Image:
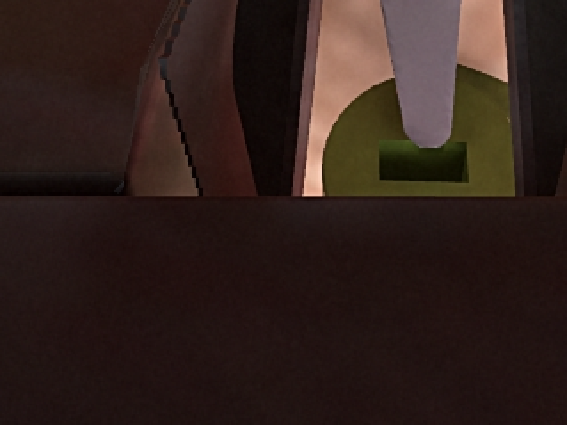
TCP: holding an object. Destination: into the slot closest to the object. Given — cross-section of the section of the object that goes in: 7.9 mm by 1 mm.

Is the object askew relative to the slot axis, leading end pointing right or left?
Right
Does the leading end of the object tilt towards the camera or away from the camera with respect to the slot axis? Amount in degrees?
8° towards
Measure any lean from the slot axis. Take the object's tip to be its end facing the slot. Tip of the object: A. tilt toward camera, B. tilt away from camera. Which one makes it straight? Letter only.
B
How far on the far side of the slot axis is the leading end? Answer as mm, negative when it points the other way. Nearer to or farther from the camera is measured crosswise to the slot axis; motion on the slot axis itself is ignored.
1.9
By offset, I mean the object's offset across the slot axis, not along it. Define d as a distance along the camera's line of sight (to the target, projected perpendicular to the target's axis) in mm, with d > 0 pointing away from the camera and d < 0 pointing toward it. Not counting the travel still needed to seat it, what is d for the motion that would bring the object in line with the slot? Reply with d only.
-1.9
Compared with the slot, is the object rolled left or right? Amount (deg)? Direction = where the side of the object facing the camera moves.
1° right
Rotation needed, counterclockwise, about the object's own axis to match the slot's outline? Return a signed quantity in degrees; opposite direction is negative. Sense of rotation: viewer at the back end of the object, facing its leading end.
-1
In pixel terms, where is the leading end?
(428, 146)
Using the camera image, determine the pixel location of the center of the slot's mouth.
(423, 161)
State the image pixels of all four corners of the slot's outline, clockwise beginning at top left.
(378, 139), (469, 142), (469, 182), (376, 180)
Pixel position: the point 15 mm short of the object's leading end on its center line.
(427, 74)
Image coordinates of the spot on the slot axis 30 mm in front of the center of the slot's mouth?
(434, 37)
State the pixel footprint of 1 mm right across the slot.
7.1
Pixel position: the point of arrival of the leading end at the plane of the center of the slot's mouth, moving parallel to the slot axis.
(427, 149)
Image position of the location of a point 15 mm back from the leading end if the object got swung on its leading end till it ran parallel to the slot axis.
(433, 87)
